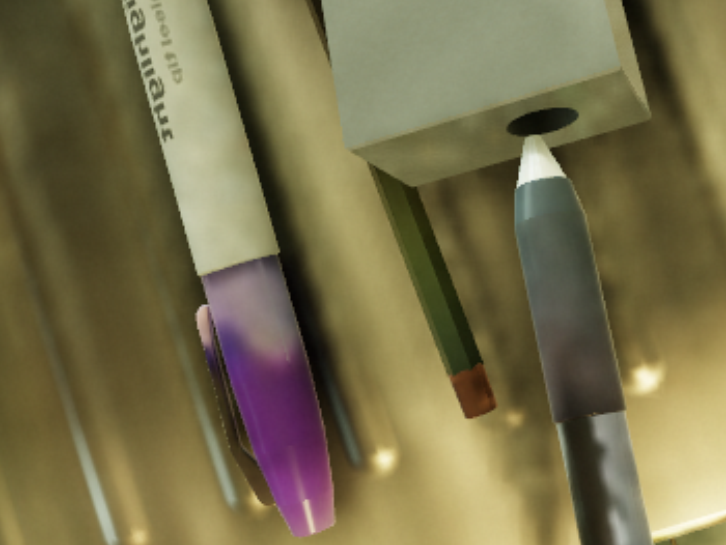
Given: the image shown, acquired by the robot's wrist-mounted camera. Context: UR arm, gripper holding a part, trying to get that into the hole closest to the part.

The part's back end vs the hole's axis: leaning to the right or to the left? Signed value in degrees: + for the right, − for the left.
-1
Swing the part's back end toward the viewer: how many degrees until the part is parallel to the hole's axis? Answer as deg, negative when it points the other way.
1
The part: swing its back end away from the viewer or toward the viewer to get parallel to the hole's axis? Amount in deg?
1° toward
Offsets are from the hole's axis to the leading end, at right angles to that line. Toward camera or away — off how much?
5.4 mm toward the camera.
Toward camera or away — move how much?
5.4 mm away from the camera.
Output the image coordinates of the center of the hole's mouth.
[542, 122]
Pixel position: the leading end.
[532, 136]
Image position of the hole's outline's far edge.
[544, 133]
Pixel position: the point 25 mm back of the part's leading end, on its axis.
[564, 291]
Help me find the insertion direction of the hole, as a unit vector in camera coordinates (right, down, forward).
[-0.19, -0.93, 0.32]
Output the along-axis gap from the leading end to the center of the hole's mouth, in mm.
3.9
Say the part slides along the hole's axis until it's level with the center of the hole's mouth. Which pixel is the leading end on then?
[527, 114]
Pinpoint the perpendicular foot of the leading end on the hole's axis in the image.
[547, 144]
